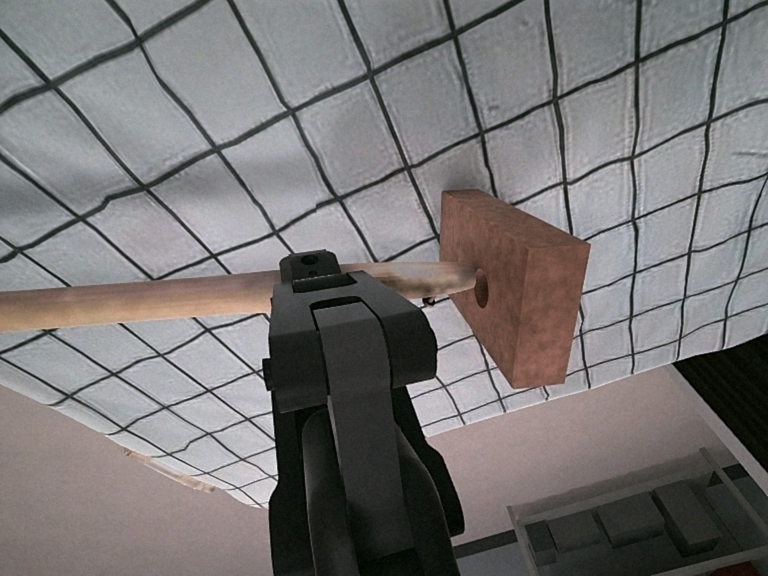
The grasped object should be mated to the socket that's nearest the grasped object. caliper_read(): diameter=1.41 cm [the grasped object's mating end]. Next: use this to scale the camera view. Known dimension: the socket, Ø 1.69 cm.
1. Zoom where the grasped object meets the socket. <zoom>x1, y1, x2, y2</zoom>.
<zoom>340, 200, 520, 380</zoom>
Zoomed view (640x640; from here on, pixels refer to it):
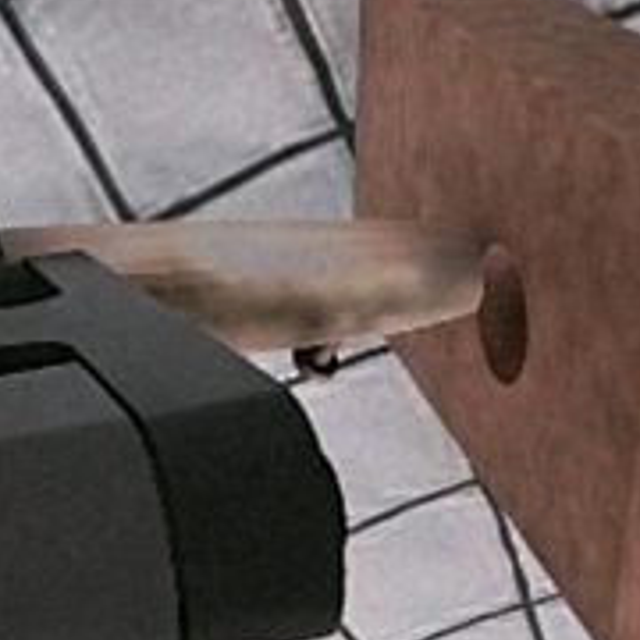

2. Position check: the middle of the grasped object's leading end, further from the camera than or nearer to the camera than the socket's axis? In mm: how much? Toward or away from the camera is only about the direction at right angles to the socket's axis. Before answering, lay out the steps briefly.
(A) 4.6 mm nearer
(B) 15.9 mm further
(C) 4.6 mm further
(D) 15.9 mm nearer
Leading end at (469, 270), socket at (500, 315)
Gap along the axis ≈ 1.7 mm
Pushed straight in, it lands at (483, 268)
Its miss has a component of 13.4 px further from the camera
Scale that way ≈ 2.93 px/mm
Offset = 13.4 / 2.93 = 4.6 mm
Answer: C

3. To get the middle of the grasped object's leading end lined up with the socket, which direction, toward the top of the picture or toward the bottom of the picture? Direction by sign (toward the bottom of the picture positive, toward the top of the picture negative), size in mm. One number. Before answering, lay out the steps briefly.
Leading end at (469, 270), socket at (500, 315)
Gap along the axis ≈ 1.7 mm
Pushed straight in, it lands at (483, 268)
Its miss has a component of 47.3 px toward the top of the picture
Scale that way ≈ 8.33 px/mm
Offset = 47.3 / 8.33 = 5.7 mm
Answer: 5.7
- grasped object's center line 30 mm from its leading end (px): (226, 288)
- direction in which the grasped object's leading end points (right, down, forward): [0.99, -0.08, 0.11]
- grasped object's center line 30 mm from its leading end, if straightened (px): (226, 288)
